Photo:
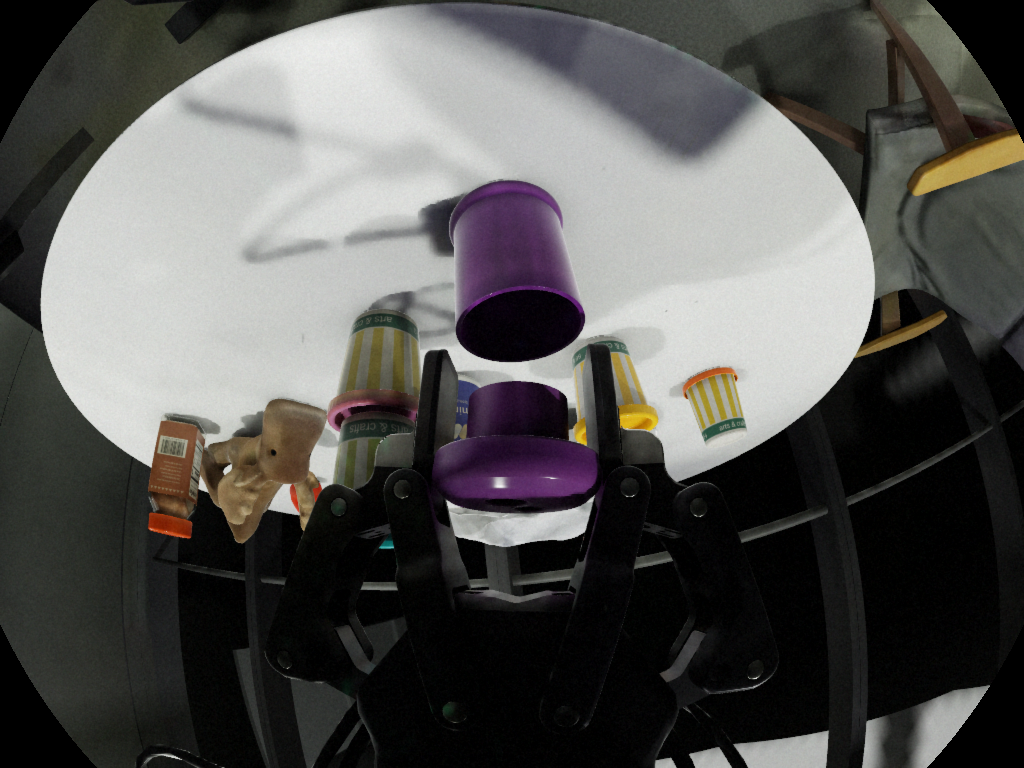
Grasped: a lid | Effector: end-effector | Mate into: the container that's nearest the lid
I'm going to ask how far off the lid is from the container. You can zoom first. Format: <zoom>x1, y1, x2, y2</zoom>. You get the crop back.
<zoom>310, 210, 620, 520</zoom>
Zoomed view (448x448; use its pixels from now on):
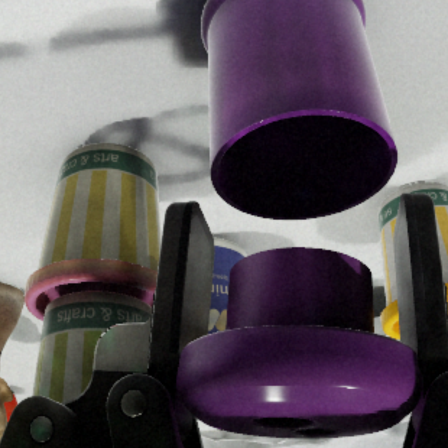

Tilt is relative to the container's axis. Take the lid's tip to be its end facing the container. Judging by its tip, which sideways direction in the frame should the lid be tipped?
Left

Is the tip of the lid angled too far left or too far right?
Too far right

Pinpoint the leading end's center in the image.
(300, 279)

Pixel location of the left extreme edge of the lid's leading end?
(230, 280)

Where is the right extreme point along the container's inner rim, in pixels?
(391, 162)

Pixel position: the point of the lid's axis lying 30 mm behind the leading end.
(298, 426)

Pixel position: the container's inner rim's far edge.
(309, 216)

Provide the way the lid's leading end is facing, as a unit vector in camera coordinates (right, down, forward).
[0.02, -0.89, 0.45]

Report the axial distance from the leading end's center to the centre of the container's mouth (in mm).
26.1 mm

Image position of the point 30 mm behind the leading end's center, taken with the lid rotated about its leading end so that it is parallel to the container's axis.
(318, 425)

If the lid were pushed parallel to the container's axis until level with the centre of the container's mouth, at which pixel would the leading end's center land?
(288, 174)

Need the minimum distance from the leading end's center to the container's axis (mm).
3.8 mm
